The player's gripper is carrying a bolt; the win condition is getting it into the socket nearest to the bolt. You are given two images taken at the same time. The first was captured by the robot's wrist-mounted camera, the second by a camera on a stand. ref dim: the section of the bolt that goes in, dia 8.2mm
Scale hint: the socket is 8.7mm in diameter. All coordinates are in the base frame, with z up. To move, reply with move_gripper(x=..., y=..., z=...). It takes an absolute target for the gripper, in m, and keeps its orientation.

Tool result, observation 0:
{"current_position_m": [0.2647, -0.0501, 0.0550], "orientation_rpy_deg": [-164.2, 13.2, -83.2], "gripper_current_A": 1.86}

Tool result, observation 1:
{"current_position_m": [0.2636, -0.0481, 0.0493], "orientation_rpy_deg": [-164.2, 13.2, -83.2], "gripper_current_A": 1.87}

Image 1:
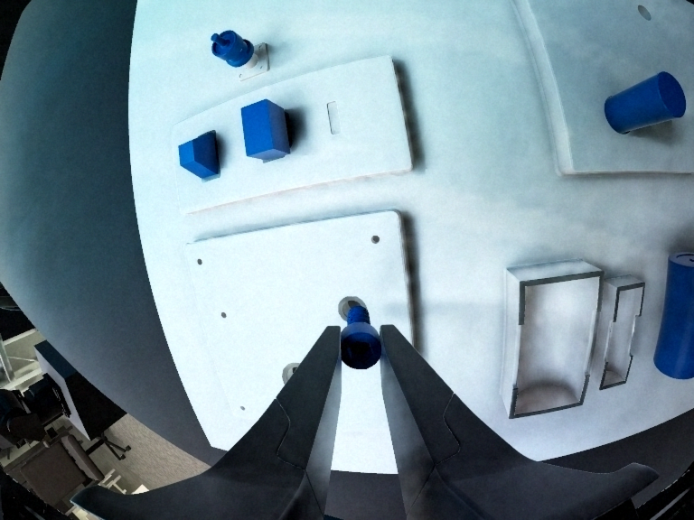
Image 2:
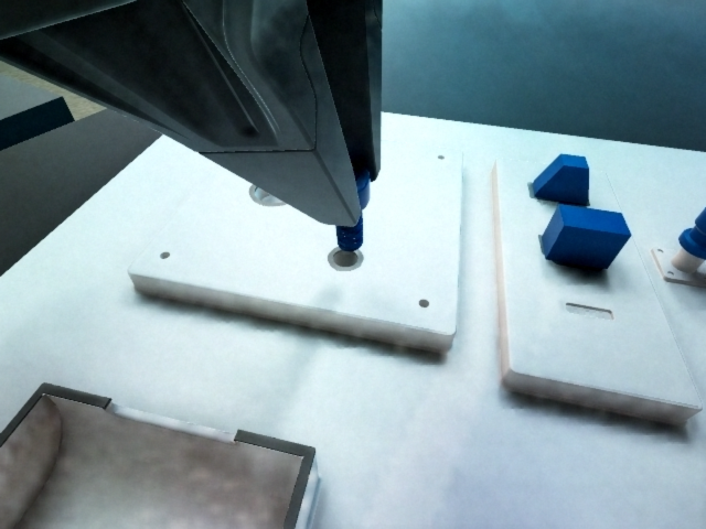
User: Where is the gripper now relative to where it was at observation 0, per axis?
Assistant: [-0.0011, 0.0020, -0.0057]
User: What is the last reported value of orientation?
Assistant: [-164.2, 13.2, -83.2]
